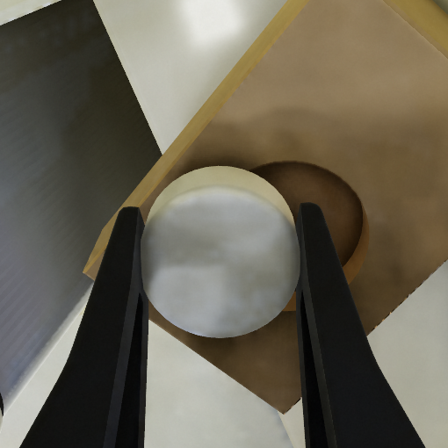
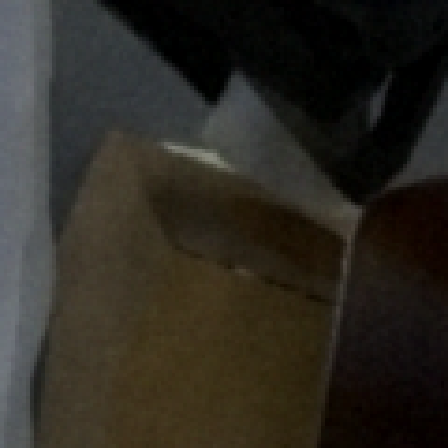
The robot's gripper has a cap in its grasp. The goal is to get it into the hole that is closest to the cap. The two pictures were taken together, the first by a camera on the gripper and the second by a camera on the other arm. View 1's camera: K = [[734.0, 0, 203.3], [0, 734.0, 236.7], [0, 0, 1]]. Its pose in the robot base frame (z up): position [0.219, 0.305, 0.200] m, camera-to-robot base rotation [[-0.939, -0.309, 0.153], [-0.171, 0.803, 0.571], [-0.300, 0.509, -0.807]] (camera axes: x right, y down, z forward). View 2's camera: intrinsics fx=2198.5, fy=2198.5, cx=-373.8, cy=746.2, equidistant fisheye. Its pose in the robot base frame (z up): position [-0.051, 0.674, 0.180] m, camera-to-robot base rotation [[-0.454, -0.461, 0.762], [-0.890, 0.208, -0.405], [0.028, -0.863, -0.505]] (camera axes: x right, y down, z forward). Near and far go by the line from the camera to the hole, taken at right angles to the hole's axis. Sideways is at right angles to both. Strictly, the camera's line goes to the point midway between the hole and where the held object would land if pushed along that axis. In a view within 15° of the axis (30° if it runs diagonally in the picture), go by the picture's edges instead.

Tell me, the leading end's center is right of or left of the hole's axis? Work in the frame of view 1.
left
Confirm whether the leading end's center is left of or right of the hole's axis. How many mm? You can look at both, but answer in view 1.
left, 14 mm
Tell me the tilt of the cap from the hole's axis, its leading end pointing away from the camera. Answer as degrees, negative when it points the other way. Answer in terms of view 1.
5
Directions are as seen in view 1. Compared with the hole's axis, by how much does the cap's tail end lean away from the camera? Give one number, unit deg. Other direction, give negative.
-5
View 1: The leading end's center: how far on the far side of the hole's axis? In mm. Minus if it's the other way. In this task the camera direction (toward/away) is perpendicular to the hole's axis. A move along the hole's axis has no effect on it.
-3
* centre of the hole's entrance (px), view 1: (286, 239)
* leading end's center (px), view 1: (220, 239)
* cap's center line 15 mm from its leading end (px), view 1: (218, 266)
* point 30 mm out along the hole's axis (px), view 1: (295, 308)
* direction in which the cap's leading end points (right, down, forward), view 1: [0.04, -0.31, 0.95]
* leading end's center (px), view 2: (271, 175)
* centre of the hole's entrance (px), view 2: (306, 242)
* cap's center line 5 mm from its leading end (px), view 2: (284, 152)
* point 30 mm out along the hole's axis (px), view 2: (374, 99)
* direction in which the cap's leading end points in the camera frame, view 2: [-0.37, 0.77, 0.52]
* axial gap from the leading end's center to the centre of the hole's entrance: 6 mm
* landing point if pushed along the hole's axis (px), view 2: (258, 205)
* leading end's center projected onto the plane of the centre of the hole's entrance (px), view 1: (221, 227)
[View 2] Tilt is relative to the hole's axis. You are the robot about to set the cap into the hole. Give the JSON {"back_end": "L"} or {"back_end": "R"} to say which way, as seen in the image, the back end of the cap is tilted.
{"back_end": "R"}
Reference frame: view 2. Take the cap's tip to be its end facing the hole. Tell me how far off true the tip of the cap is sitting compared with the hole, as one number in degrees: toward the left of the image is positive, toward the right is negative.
3°
